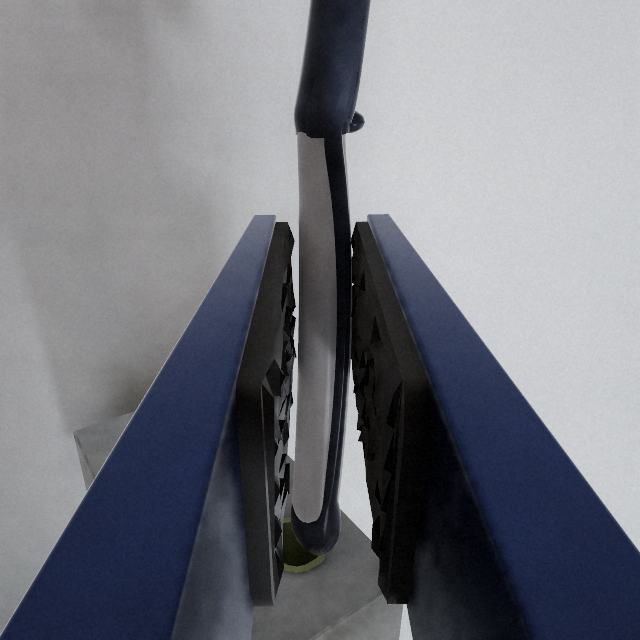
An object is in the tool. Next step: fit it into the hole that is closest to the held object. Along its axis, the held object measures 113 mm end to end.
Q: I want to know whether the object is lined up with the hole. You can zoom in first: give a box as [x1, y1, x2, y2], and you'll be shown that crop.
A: [160, 350, 450, 640]
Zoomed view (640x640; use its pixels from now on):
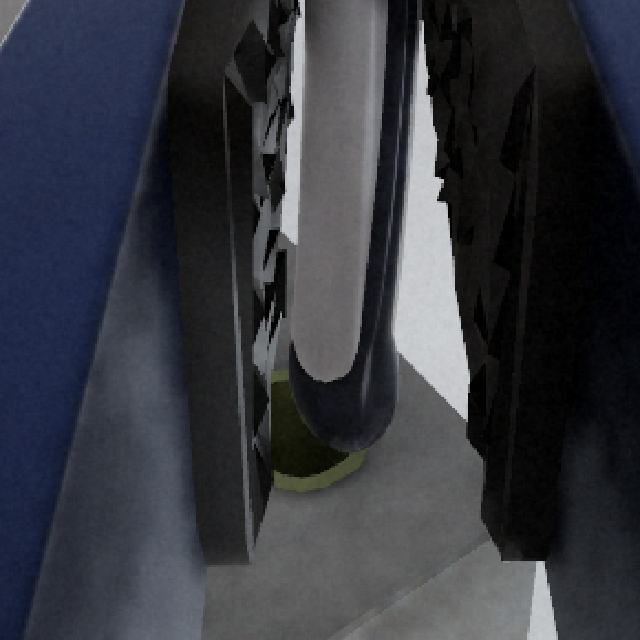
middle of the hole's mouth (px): (298, 425)
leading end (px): (343, 419)
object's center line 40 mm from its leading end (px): (351, 57)
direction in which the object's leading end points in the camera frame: [-0.02, 0.90, 0.44]
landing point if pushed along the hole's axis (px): (342, 491)
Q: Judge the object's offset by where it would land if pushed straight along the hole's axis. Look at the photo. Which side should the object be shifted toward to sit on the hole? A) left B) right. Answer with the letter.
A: A
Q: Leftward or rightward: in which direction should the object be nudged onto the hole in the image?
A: Leftward
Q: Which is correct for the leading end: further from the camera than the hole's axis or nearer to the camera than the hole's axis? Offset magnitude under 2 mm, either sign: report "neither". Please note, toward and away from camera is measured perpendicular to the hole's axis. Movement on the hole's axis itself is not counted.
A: nearer
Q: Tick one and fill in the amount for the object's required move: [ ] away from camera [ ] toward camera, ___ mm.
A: Away from camera, 8.0 mm
